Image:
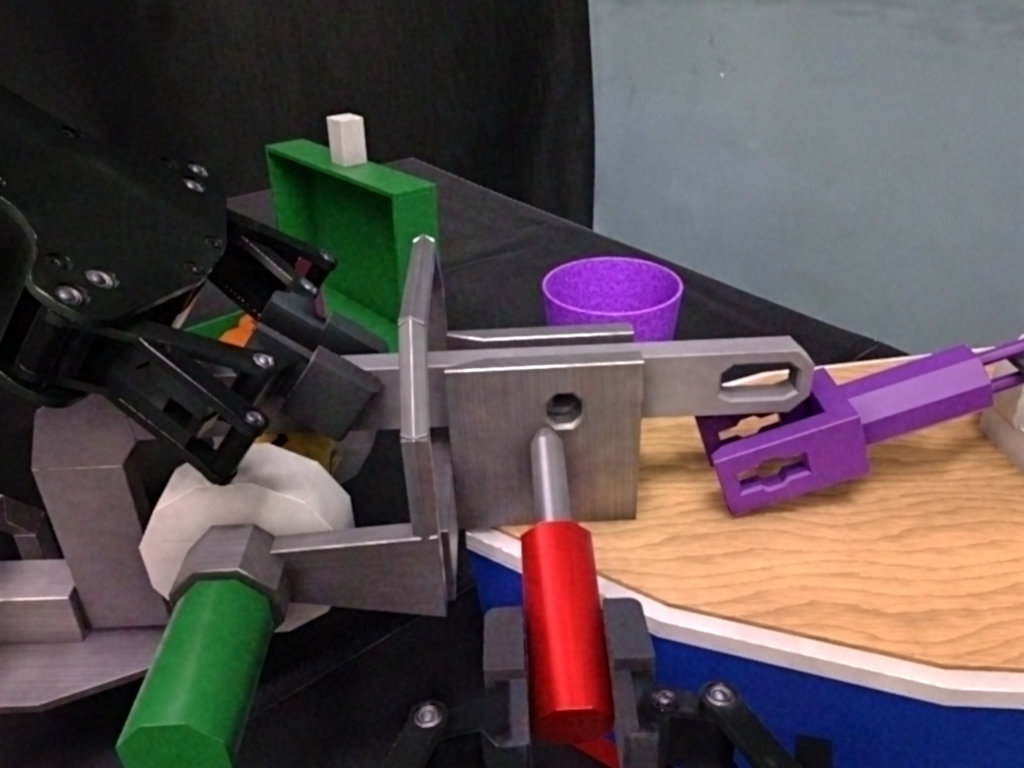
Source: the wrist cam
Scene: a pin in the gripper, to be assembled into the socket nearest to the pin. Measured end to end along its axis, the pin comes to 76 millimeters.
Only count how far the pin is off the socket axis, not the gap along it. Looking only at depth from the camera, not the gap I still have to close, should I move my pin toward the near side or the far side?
Toward the near side.
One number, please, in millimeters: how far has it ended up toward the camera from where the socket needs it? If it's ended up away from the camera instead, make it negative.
-4 mm
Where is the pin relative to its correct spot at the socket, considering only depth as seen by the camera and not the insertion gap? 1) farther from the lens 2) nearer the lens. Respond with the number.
1
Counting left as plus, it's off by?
6 mm
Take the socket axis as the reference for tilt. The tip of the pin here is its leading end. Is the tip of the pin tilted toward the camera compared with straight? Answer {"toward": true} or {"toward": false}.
{"toward": true}
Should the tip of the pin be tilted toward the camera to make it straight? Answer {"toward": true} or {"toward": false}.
{"toward": false}
